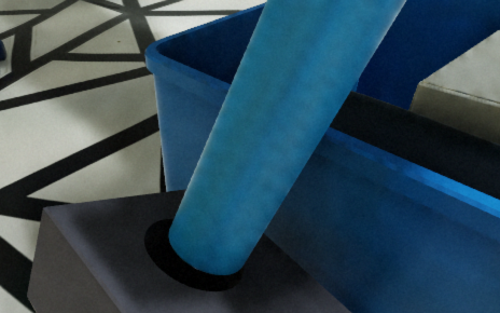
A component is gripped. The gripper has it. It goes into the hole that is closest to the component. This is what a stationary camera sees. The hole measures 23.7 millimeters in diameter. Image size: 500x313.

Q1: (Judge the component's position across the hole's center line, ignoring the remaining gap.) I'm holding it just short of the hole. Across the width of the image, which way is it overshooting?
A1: To the right.
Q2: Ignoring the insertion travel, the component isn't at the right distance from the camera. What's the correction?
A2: Bring it closer to the camera.
